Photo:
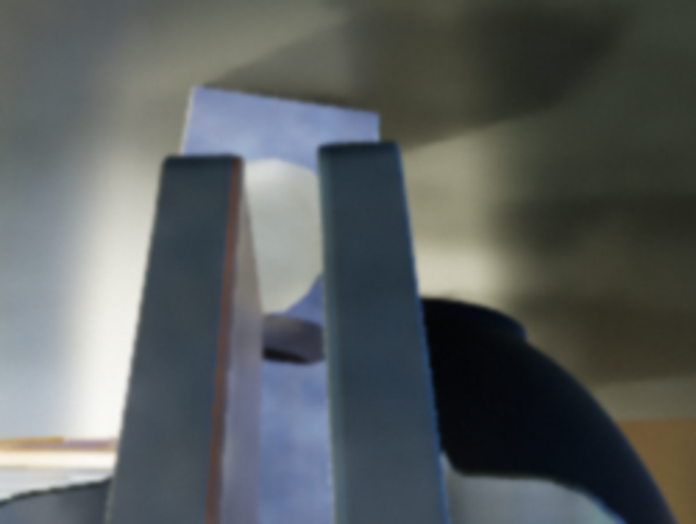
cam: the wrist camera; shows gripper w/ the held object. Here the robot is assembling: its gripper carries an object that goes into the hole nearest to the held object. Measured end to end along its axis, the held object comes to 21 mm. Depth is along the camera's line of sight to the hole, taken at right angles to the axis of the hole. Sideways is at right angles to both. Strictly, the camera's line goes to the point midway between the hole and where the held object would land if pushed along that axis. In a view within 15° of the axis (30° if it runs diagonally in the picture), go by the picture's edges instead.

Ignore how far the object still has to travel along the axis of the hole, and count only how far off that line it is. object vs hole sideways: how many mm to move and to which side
1.5 mm, right

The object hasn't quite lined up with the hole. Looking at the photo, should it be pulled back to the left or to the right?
It should be pulled back to the right.

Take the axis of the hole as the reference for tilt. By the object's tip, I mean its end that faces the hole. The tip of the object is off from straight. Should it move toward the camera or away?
away

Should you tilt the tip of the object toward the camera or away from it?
away

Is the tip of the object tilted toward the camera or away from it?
toward

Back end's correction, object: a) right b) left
a

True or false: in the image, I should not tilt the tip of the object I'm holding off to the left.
False
